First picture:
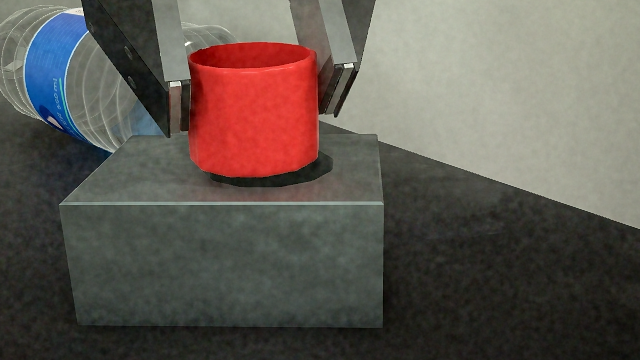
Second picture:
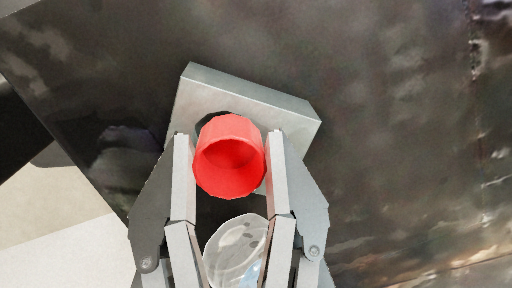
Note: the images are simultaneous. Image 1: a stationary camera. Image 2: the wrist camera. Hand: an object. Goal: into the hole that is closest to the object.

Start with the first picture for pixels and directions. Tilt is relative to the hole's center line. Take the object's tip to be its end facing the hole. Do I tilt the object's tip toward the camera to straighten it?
Yes.
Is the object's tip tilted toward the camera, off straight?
No.
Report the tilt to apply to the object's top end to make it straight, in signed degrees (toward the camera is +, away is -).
-3°
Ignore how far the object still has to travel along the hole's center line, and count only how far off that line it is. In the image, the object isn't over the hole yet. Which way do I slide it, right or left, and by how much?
Right, 4 mm
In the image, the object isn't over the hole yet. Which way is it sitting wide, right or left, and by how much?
Left, 4 mm
